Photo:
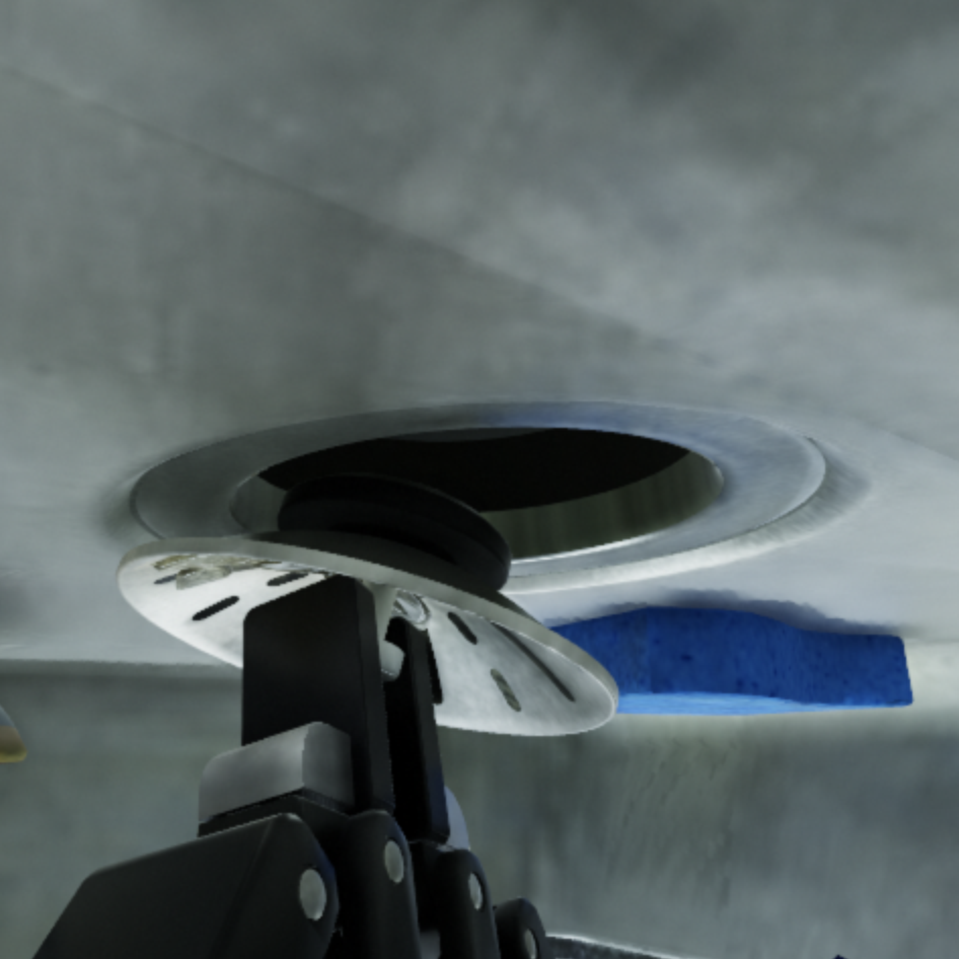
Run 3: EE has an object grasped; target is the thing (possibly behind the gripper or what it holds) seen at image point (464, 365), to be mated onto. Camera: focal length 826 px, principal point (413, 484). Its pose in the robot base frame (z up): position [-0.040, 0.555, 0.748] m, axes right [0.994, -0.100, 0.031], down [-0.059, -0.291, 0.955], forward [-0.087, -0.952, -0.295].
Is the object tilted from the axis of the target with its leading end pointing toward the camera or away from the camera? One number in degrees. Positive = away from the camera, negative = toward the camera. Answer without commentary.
+10

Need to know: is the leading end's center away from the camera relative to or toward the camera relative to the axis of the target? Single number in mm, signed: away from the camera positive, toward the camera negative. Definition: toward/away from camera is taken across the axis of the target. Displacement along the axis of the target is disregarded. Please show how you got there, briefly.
Leading end at (400, 519), target at (464, 365)
Gap along the axis ≈ 30.4 mm
Pushed straight on, it lands at (395, 365)
Its miss has a component of 2.8 px toward the camera
Scale that way ≈ 2.27 px/mm
Offset = 2.8 / 2.27 = 1.2 mm
Final answer: -1.2

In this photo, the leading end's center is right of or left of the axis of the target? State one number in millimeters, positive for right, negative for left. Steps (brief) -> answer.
Leading end at (400, 519), target at (464, 365)
Gap along the axis ≈ 30.4 mm
Pushed straight on, it lands at (395, 365)
Its miss has a component of 68.2 px left
Scale that way ≈ 5.24 px/mm
Offset = 68.2 / 5.24 = 13.0 mm
Final answer: -13.0

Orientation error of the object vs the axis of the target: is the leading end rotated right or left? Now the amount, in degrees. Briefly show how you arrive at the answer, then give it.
Leading end at (400, 519)
10 mm back along its center line: (386, 570)
If it were straight, that would be at (401, 574)
The difference has a component of 14.9 px left
At about 5.71 px/mm, that's 14.9 / 5.71 = 2.6 mm
Its back end leans asin(2.6 / 10) = 15° that way, so its leading end points right
Final answer: Right, 15°

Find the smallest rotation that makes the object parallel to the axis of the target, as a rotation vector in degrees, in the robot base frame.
[11, 15, 0]

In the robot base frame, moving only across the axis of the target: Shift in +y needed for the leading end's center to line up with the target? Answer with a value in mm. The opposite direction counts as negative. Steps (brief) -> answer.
Move right ≈ 13.0 mm, along [1.00, -0.06, 0.00]
Move away from the camera ≈ 1.2 mm, along [-0.06, -1.00, 0.00]
y: 13.0 × -0.06 + 1.2 × -1.0 = -2.0 mm
Final answer: -2.0

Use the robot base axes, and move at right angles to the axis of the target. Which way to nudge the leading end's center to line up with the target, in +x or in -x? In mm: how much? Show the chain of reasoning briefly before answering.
Move right ≈ 13.0 mm, along [1.00, -0.06, 0.00]
Move away from the camera ≈ 1.2 mm, along [-0.06, -1.00, 0.00]
x: 13.0 × 1.0 + 1.2 × -0.06 = 12.9 mm
Final answer: +x, 12.9 mm

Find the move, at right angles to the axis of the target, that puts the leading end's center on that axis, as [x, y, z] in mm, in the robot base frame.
[12.9, -2.1, 0.0]

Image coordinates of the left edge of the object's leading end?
(299, 499)

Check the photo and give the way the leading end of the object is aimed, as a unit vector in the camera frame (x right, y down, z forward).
[0.24, -0.87, 0.43]
